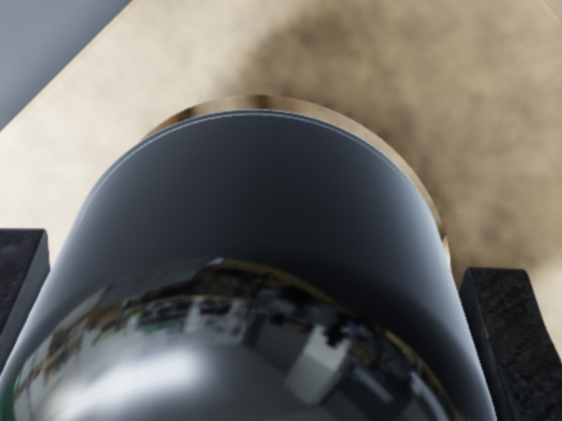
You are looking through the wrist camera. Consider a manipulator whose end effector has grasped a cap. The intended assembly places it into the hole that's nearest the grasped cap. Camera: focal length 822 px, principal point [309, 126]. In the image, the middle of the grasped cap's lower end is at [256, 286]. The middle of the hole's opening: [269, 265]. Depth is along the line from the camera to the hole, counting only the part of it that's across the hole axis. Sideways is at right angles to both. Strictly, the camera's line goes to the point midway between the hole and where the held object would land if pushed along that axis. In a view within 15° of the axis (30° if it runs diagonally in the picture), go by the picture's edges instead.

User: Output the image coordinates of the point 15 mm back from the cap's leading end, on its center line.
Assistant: [251, 352]
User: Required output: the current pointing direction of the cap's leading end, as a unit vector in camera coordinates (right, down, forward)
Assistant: [-0.02, -0.36, 0.93]
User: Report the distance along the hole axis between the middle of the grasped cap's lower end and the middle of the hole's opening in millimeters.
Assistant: 11.5 mm
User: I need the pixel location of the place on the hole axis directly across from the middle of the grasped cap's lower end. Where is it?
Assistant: [251, 304]
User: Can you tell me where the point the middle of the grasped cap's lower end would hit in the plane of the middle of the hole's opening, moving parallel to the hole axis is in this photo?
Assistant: [274, 248]
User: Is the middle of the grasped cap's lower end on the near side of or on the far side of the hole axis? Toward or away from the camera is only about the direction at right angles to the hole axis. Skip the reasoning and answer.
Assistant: Near side
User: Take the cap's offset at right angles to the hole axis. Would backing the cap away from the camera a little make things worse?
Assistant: No
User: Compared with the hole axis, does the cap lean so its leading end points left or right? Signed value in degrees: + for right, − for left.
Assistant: -12
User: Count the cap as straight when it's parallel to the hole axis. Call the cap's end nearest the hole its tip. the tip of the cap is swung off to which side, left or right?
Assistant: left
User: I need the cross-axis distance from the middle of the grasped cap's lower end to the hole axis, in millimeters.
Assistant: 3.2
